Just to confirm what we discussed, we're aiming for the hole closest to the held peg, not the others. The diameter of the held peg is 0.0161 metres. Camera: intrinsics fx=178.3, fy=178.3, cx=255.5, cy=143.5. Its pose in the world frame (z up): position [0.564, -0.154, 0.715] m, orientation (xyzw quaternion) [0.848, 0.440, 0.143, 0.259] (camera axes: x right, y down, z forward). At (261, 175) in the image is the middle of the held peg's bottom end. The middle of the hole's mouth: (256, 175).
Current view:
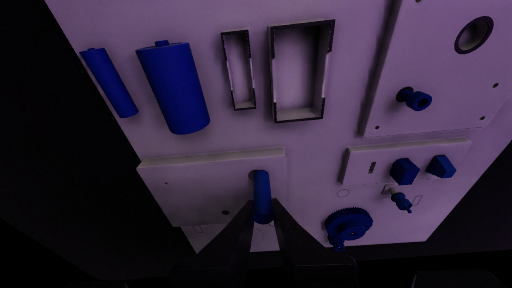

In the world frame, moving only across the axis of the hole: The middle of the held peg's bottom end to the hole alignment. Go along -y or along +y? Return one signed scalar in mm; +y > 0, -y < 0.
-5.7
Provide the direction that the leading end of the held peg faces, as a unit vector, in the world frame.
[0.00, 0.00, -1.00]
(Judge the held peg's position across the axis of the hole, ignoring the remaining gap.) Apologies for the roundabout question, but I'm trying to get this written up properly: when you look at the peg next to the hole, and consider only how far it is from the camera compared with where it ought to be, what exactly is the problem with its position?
It's too close to the camera
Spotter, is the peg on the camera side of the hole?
Yes
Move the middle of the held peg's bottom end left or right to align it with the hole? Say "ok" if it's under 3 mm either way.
Left
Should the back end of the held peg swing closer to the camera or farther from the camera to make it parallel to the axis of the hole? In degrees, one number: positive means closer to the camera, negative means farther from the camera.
0
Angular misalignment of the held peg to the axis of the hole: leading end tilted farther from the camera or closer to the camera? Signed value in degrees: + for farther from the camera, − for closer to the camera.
0
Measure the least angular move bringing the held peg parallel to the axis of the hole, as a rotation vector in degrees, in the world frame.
[0, 0, 0]
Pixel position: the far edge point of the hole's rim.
(256, 181)
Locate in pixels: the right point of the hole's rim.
(264, 175)
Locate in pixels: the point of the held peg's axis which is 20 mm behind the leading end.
(262, 190)
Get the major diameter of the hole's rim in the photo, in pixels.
16
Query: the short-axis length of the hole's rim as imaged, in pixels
12
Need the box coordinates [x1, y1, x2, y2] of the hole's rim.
[248, 169, 264, 181]
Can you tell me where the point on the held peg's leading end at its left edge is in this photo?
(253, 175)
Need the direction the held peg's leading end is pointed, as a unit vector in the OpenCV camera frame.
[-0.02, -0.57, 0.82]
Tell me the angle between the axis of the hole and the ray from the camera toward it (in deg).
45
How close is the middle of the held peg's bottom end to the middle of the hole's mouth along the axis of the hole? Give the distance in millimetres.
1.7 mm
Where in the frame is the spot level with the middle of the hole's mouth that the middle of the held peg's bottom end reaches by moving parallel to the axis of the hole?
(261, 174)
